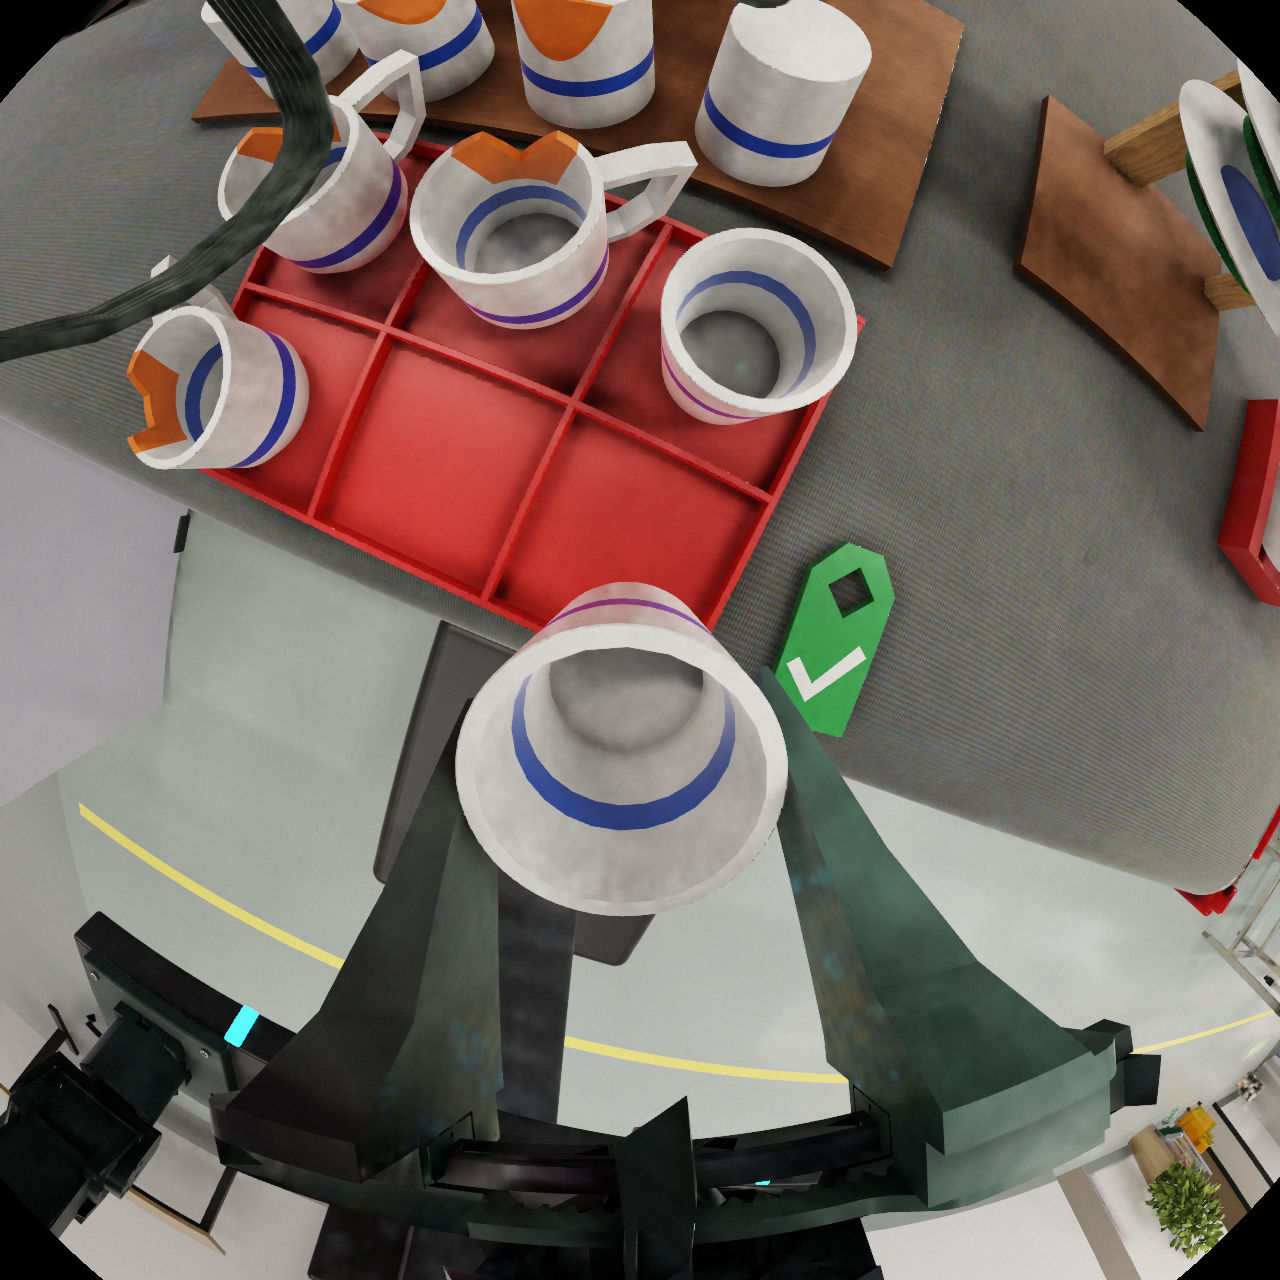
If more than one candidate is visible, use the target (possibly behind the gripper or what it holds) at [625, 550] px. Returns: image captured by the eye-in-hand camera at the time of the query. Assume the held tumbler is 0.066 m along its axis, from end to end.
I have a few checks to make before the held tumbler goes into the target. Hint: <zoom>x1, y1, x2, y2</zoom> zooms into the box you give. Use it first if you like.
<zoom>300, 310, 870, 880</zoom>
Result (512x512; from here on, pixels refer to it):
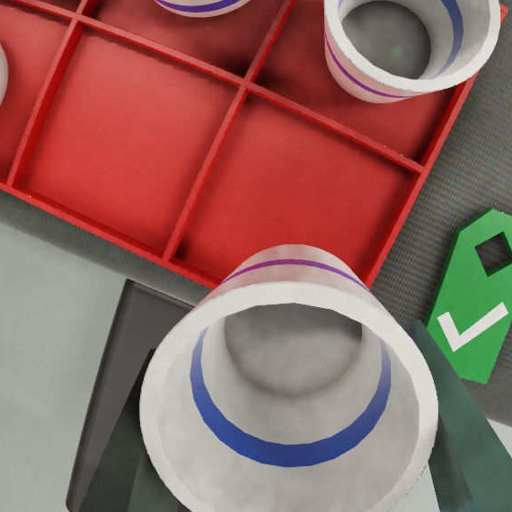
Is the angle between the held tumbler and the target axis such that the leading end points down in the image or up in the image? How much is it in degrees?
0°
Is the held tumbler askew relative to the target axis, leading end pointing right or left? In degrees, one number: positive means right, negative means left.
1
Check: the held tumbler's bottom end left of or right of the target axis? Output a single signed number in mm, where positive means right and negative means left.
0.4
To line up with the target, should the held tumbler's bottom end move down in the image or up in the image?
up
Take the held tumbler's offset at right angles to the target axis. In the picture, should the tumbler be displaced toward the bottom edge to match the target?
No
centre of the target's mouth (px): (292, 216)
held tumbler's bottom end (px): (293, 319)
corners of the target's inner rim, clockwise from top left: (246, 87), (421, 173), (336, 339), (167, 261)
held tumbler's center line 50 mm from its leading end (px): (289, 392)
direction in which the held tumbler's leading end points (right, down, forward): [-0.01, -0.25, 0.97]
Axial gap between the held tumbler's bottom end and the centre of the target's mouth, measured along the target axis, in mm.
Unclear when looking along the axis: roughly 45 to 66 mm. A look from the side would help.
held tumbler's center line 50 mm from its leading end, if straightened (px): (293, 394)
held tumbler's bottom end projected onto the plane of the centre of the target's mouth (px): (293, 276)
